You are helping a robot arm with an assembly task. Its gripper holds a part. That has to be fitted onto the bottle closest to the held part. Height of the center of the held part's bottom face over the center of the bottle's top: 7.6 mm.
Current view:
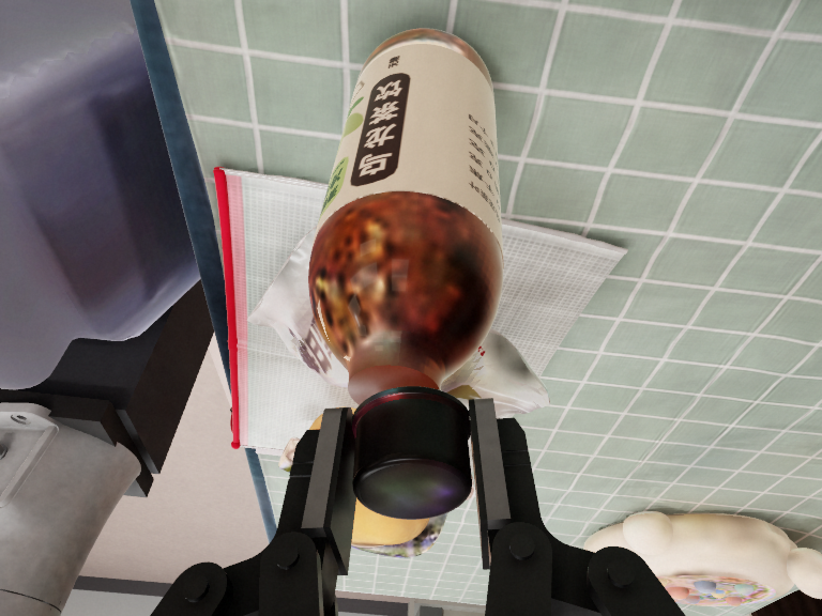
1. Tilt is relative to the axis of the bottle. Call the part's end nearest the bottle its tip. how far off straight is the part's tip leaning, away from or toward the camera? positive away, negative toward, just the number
+7°
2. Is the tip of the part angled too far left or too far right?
Too far left
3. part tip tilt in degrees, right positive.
-4
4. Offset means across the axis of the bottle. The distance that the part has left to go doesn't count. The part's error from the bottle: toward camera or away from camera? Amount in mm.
Away from camera, 3.7 mm.
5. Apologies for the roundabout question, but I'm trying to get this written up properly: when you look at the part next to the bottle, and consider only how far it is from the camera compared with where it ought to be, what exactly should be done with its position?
Move it closer to the camera
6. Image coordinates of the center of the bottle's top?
(393, 392)
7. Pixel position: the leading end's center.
(411, 424)
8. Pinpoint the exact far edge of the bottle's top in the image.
(392, 416)
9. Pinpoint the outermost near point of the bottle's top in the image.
(395, 365)
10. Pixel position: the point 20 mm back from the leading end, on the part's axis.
(412, 489)
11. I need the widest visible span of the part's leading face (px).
120 px
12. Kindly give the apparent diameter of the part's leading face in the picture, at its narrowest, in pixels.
73 px
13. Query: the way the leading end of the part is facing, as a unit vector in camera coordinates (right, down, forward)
[-0.01, -0.67, 0.74]
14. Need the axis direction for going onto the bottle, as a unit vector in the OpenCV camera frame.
[0.07, -0.75, 0.66]
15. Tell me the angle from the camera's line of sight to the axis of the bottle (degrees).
57°
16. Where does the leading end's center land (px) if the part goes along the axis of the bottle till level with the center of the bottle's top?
(413, 401)
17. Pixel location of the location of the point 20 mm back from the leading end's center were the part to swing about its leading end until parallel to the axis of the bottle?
(406, 493)
